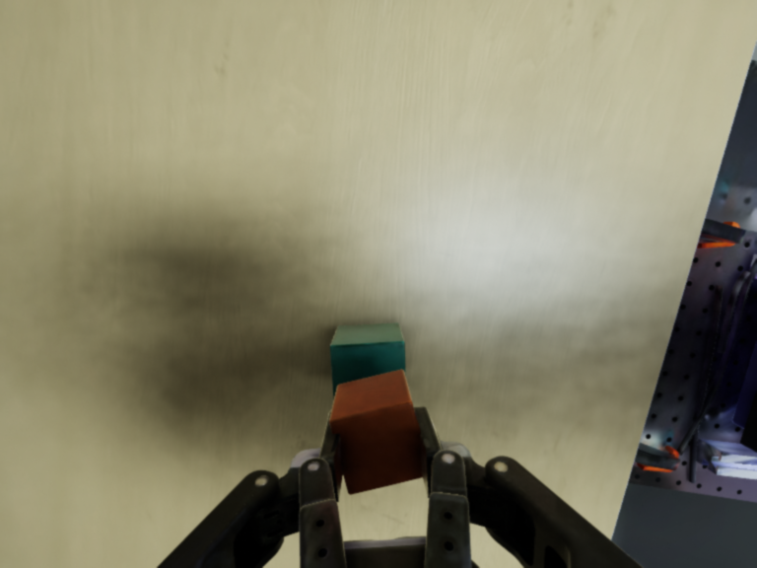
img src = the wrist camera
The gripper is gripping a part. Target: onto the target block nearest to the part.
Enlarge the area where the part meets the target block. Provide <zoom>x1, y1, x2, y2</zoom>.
<zoom>270, 290, 460, 480</zoom>
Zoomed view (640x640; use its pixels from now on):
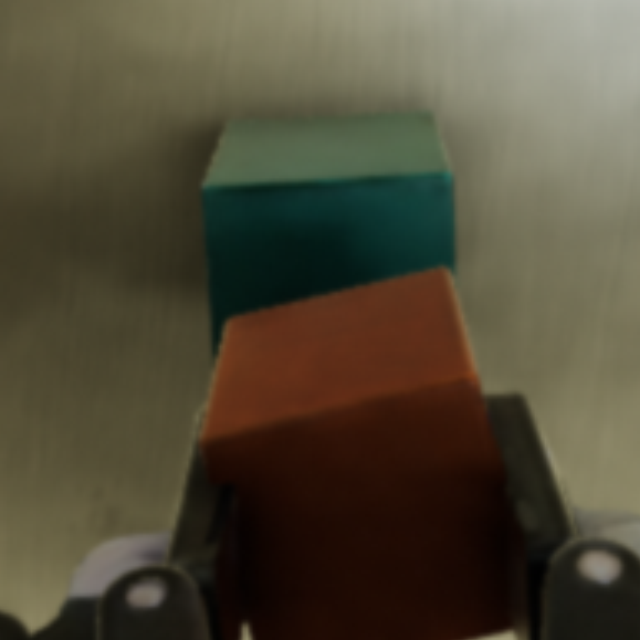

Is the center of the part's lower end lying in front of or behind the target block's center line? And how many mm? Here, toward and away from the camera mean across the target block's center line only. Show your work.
Leading end at [362, 394], target block at [333, 298]
Gap along the axis ≈ 32.9 mm
Pushed straight on, it lands at [358, 311]
Its miss has a component of 13.7 px away from the viewer
Scale that way ≈ 4.7 px/mm
Offset = 13.7 / 4.7 = 2.9 mm
=> 2.9 mm behind

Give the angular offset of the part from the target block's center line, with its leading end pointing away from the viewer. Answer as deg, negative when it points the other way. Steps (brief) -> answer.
If it were straight, the part would be seen about 29° from end-on
It's seen about 28° from end-on
Its back end leans 29 - 28 = 1° toward the viewer, so its leading end points away from the viewer
=> 1

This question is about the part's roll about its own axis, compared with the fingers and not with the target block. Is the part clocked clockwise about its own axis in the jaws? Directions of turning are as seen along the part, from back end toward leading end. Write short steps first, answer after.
Across its leading end, its midline runs from [250, 420] to [473, 368]
Square in the fingers, that would run from [247, 400] to [475, 388]
So it's rolled about 11° anticlockwise
=> No

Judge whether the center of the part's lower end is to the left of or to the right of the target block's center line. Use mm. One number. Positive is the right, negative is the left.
5.1

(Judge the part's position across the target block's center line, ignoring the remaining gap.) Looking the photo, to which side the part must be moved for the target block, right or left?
Left

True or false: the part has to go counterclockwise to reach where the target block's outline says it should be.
False.

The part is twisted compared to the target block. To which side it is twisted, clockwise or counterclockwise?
Counterclockwise

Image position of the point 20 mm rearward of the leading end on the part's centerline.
[365, 459]

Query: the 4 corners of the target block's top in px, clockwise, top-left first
[198, 186], [454, 173], [462, 405], [215, 419]

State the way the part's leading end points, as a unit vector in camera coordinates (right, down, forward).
[-0.03, -0.12, 0.99]
